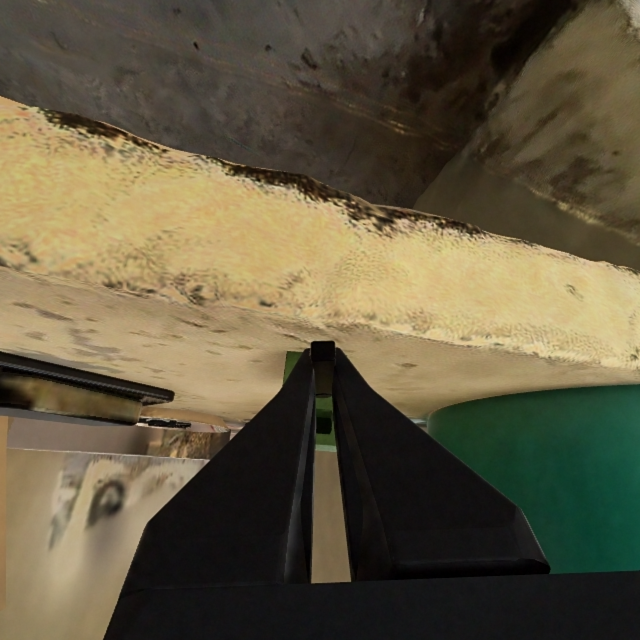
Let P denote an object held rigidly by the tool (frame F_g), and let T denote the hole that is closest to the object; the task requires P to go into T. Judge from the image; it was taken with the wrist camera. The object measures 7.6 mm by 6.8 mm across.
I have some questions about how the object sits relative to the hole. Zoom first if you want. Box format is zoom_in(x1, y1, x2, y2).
zoom_in(260, 340, 370, 450)
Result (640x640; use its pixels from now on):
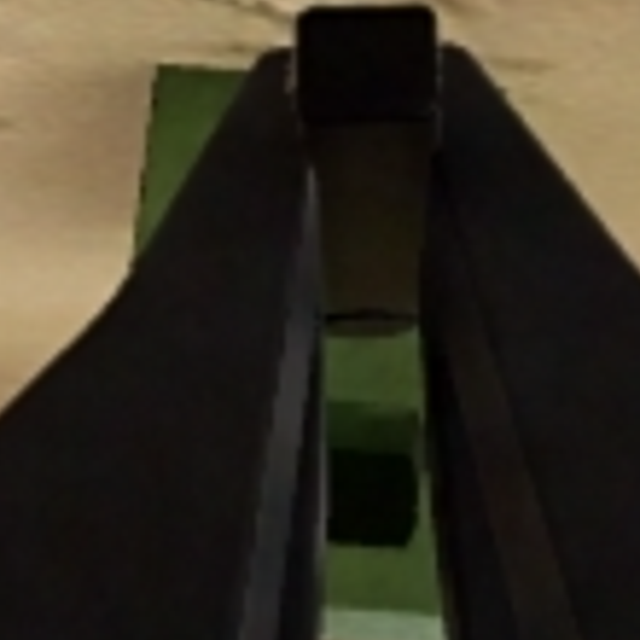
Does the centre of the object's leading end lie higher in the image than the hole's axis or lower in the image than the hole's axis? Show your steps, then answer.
Leading end at (373, 290), hole at (347, 471)
Gap along the axis ≈ 32.0 mm
Pushed straight in, it lands at (374, 376)
Its miss has a component of 94.5 px up in the image
Scale that way ≈ 12.33 px/mm
Offset = 94.5 / 12.33 = 7.7 mm
Final answer: Higher
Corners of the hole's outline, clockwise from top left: (279, 394), (426, 405), (417, 550), (265, 538)
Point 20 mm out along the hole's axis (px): (343, 432)
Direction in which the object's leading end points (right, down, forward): [0.02, 0.43, 0.90]
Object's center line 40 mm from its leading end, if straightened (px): (372, 110)
